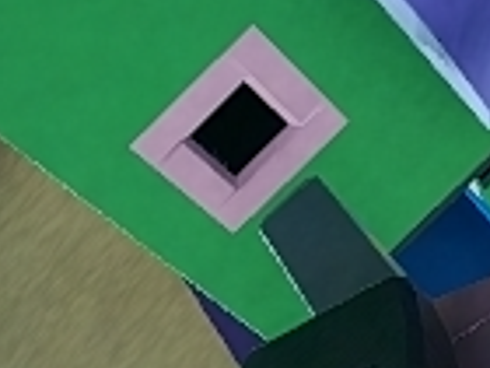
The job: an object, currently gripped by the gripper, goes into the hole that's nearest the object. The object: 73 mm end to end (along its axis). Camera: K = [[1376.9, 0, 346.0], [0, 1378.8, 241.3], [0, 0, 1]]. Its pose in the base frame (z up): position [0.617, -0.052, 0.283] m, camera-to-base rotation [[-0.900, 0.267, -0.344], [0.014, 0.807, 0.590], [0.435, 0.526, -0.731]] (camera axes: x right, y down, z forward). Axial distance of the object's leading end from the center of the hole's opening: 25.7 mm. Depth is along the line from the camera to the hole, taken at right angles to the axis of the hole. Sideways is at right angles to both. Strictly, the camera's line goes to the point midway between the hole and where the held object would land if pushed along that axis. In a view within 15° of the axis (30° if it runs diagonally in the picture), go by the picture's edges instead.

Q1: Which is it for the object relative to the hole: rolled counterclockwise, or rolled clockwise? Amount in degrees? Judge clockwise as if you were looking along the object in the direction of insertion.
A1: Clockwise, 1.4°

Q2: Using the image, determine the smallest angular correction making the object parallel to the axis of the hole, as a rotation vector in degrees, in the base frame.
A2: [-12, -8, 0]

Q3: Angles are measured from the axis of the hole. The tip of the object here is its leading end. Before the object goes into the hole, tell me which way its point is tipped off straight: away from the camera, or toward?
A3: Away

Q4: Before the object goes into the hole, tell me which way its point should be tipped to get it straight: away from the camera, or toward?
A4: Toward

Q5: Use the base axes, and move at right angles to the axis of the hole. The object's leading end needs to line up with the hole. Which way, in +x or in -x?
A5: -x

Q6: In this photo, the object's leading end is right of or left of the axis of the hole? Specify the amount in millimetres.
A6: Left, 0.6 mm

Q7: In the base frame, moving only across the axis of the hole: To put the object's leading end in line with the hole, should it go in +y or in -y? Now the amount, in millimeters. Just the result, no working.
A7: +y, 2.3 mm

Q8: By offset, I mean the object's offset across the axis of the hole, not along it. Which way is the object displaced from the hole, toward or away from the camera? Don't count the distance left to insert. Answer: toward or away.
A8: toward

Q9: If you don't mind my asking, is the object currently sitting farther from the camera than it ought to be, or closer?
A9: closer

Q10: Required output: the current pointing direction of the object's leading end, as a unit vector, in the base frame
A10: [-0.14, 0.20, -0.97]
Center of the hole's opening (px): [243, 133]
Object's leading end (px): [303, 215]
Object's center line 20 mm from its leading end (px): [350, 279]
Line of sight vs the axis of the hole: 36.9°
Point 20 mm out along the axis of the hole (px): [300, 204]
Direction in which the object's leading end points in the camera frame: [-0.30, -0.38, 0.88]
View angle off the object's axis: 26.9°
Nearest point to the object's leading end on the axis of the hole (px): [318, 226]
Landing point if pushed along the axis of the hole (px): [229, 123]
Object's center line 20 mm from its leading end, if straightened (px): [373, 303]
